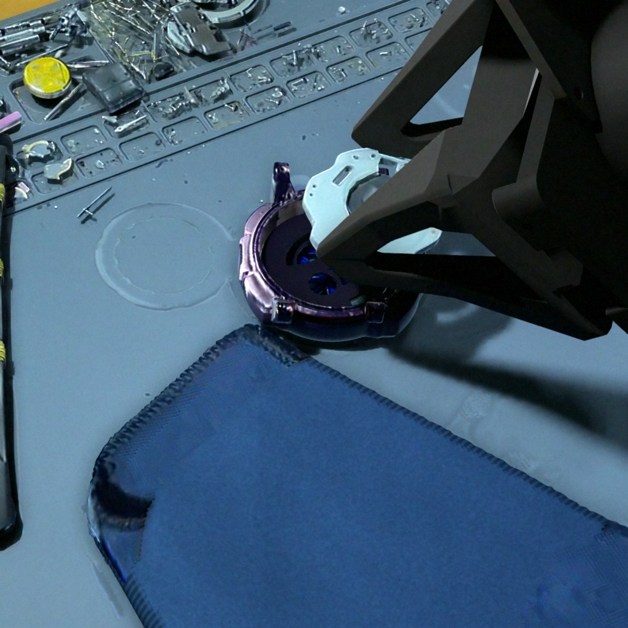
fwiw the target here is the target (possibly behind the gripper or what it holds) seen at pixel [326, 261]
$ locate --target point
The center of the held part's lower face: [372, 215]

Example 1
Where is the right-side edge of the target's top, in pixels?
[392, 272]
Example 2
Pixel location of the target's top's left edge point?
[261, 251]
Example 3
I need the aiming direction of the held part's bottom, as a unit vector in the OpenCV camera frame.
[-0.09, 0.48, 0.87]
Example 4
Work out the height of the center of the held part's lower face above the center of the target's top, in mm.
33.2 mm
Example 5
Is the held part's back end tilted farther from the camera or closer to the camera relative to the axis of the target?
Closer
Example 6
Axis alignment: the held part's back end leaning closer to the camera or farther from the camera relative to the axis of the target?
Closer
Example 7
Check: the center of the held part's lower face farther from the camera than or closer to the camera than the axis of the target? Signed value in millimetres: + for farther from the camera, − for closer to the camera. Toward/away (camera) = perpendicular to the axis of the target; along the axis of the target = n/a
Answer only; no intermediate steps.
-8.4
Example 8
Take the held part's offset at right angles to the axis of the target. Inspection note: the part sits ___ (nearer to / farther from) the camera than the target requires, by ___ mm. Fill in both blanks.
Nearer to, 8.4 mm
